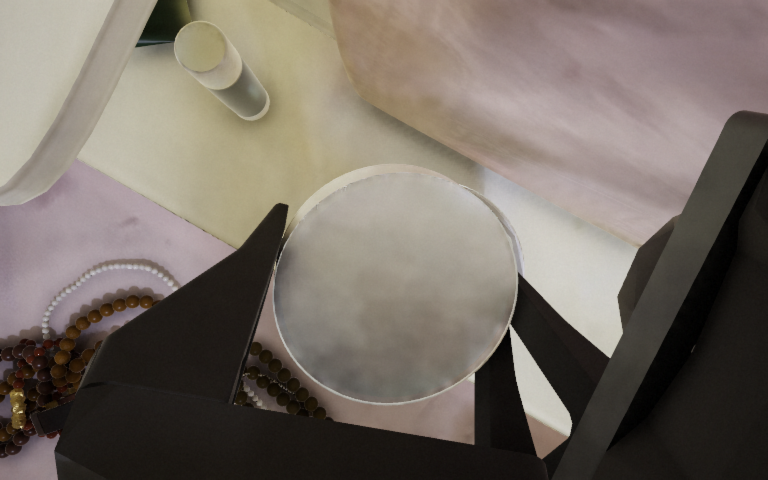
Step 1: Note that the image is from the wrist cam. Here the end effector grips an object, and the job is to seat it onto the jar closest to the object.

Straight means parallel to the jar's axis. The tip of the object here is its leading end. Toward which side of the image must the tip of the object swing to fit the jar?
Right
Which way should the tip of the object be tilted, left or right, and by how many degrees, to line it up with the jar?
Right, 6 degrees
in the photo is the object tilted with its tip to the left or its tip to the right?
left
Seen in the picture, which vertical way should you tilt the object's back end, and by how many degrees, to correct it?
Up, 14°
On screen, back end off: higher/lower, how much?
Lower, 14°
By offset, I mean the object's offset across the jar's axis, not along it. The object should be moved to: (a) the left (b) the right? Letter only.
b
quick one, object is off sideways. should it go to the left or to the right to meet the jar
to the right
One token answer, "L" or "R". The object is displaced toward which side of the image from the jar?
L
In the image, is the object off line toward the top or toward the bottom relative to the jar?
Toward the top
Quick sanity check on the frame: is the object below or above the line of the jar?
Above
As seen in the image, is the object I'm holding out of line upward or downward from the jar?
upward
